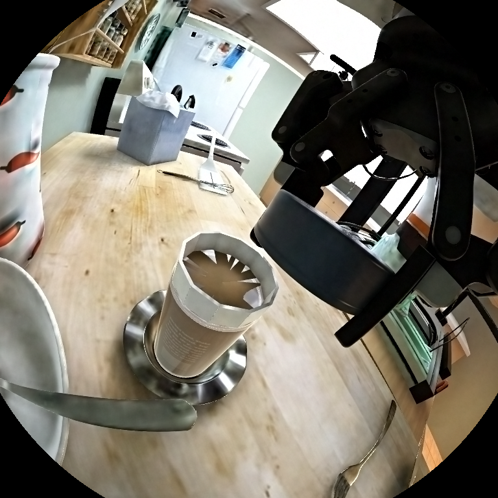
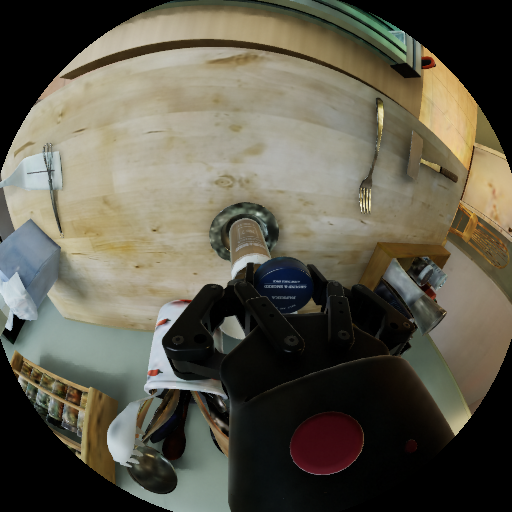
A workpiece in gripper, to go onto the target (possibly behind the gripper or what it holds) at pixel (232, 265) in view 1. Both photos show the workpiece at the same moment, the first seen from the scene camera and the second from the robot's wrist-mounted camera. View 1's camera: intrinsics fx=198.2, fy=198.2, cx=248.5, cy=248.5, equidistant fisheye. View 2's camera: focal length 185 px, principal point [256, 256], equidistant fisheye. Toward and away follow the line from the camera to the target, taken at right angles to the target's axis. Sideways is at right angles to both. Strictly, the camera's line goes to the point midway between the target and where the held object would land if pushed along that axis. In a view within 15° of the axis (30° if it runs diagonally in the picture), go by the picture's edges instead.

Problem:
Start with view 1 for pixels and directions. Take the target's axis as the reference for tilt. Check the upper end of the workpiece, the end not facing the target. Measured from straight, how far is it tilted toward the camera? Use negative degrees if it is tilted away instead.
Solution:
-10°
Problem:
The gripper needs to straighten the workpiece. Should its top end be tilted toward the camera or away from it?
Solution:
toward
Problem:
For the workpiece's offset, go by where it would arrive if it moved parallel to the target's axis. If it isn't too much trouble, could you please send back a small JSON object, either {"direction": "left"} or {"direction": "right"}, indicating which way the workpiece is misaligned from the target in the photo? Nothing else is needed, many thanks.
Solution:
{"direction": "right"}
